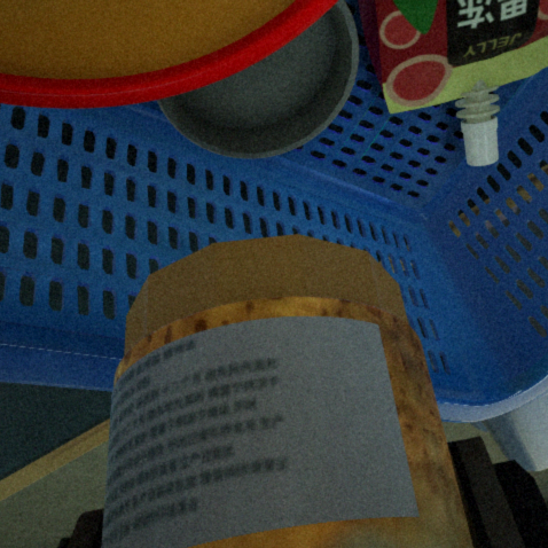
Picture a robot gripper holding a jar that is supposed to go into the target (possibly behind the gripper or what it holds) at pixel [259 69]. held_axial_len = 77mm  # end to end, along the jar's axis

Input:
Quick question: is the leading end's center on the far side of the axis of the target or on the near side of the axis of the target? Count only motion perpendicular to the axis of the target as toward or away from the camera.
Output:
Far side

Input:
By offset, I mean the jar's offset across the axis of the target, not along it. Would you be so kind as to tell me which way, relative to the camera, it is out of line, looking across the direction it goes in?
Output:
Away from the camera

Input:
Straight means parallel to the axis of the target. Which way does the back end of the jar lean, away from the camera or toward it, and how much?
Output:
Away from the camera, 8 degrees.

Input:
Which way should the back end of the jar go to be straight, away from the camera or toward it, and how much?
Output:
Toward the camera, 8 degrees.

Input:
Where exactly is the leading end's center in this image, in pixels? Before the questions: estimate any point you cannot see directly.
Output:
(268, 317)

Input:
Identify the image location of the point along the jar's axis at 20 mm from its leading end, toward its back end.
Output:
(276, 396)

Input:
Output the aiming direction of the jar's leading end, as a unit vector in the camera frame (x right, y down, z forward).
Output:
[-0.15, -0.82, 0.55]

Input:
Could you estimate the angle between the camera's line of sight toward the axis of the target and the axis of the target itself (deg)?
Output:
28

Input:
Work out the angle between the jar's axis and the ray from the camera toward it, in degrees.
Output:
59

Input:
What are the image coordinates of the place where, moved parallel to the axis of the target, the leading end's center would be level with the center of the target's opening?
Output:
(207, 117)

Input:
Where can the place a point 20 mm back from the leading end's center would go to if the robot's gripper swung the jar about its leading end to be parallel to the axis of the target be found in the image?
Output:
(289, 386)

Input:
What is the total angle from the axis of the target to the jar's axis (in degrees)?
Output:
13
